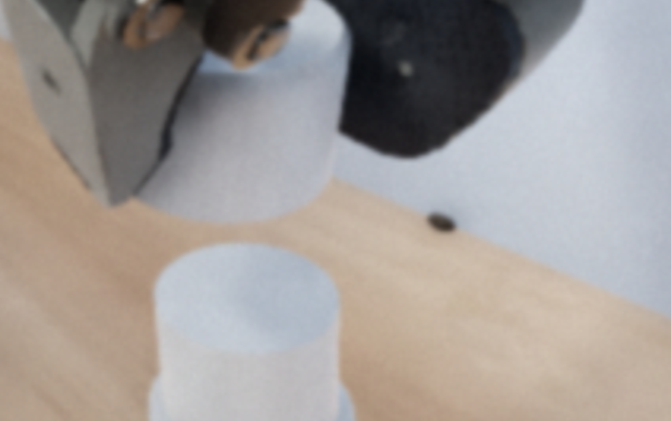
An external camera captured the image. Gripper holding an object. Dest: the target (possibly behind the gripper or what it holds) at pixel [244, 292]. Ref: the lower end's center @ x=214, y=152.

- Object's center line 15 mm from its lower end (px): x=219, y=71
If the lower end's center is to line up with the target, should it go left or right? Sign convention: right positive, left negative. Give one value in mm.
3.9
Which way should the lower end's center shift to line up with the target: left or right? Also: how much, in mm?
Right, 3.9 mm
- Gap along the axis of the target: 29.0 mm
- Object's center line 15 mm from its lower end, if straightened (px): x=210, y=66
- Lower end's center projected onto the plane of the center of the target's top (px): x=221, y=298
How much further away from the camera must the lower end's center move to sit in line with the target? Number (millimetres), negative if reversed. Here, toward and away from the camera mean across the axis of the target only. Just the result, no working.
1.8
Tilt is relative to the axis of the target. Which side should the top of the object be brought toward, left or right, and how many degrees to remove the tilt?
Left, 5.3°
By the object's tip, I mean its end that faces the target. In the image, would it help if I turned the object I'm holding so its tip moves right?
Yes
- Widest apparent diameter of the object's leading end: 229 px
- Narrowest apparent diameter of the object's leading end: 126 px
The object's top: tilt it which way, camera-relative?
Away from the camera.
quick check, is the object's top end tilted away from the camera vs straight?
no
